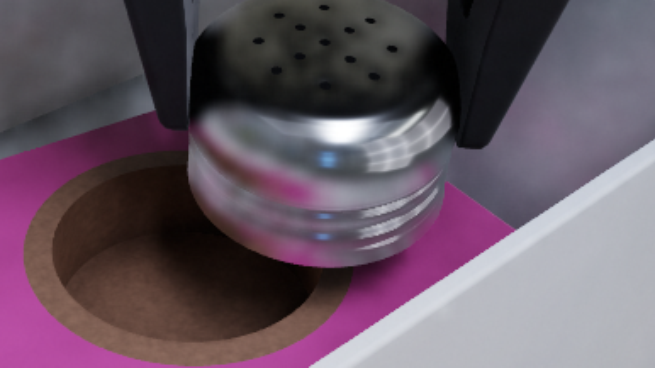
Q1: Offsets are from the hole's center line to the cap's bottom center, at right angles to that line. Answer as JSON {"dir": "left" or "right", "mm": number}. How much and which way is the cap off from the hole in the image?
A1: {"dir": "right", "mm": 17}

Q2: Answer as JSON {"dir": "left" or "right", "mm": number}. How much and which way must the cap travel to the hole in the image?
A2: {"dir": "left", "mm": 17}

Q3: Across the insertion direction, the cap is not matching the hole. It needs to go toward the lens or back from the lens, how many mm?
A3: Toward the lens, 3 mm.

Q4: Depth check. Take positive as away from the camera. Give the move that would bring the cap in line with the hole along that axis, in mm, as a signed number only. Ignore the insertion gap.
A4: -3

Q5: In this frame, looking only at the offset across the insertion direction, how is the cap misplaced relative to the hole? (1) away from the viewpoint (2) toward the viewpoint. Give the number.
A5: 1

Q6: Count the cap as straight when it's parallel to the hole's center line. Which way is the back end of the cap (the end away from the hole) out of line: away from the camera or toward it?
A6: Toward it
